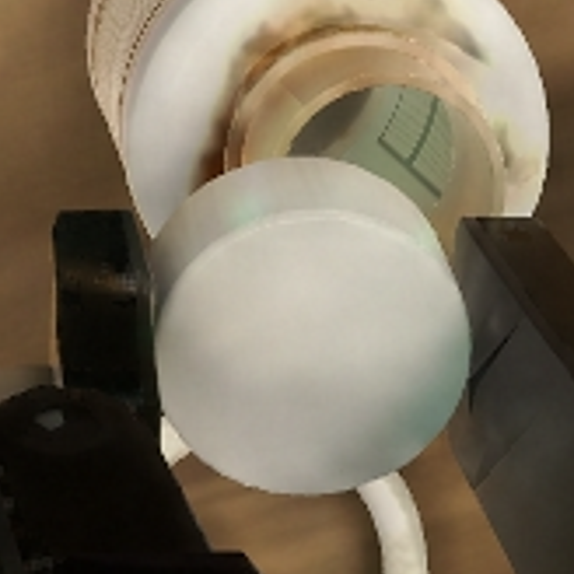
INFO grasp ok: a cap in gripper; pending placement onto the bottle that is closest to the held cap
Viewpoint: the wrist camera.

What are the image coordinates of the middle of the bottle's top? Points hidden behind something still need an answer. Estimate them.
(386, 190)
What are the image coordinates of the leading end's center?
(291, 297)
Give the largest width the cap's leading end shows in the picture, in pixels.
312 px
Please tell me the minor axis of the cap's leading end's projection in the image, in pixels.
277 px
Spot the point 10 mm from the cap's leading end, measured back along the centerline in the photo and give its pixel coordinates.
(309, 351)
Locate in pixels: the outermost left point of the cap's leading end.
(137, 296)
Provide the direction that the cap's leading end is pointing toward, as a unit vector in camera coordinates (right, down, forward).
[0.03, -0.30, 0.95]
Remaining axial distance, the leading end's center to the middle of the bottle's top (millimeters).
3.2 mm
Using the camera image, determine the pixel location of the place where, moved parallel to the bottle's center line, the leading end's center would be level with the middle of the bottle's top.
(286, 287)
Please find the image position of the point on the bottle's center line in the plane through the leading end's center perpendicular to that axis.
(394, 199)
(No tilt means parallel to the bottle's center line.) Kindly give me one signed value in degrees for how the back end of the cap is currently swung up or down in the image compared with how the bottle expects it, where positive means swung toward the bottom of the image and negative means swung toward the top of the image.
+10°
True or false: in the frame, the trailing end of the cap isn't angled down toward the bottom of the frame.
False
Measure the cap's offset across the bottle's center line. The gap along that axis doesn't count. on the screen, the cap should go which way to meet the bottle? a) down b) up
b
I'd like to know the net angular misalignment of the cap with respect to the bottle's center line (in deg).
10 degrees
